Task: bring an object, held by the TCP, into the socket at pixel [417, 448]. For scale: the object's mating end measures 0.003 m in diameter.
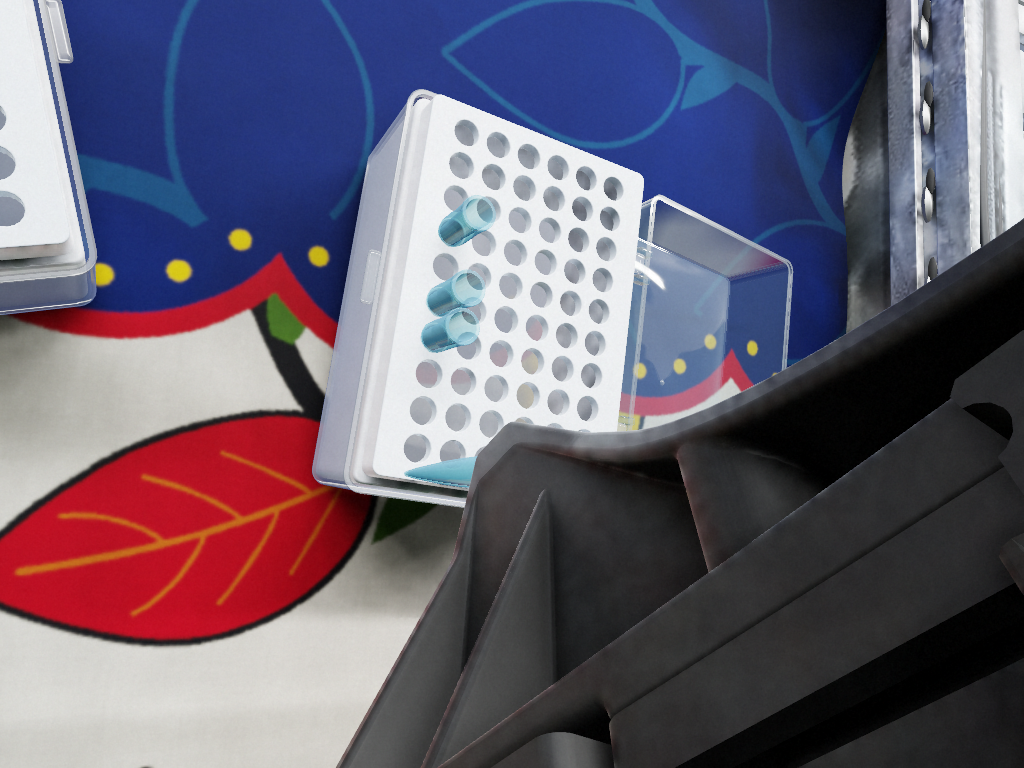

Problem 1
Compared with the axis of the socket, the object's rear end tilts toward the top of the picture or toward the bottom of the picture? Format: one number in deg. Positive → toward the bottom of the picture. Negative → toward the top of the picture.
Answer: -1

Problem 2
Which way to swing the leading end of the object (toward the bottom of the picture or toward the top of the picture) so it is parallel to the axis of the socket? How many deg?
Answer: up, 1°

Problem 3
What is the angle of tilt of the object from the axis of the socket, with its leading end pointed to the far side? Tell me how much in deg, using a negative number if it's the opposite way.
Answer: -1

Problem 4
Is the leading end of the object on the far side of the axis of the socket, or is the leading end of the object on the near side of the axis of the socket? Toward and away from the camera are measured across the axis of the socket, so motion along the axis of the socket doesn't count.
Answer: near side

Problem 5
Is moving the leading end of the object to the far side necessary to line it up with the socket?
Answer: yes

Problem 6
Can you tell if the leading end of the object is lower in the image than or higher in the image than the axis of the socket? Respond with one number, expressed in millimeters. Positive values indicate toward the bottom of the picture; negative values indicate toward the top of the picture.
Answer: 7

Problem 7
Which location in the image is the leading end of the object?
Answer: (406,473)

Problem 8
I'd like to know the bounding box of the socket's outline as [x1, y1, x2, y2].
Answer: [404, 434, 431, 462]

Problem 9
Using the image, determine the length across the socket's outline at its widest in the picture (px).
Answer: 29 px

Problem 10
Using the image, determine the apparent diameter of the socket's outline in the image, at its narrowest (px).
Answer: 27 px

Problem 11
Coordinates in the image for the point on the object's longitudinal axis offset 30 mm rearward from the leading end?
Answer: (451,472)

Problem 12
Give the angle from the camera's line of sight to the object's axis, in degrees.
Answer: 20°

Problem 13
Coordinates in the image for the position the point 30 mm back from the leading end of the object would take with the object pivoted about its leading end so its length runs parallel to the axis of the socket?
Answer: (450,475)

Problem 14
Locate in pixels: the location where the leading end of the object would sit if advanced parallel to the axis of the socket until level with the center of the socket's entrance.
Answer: (402,473)

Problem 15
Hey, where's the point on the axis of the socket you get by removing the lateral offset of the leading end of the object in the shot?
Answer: (422,448)
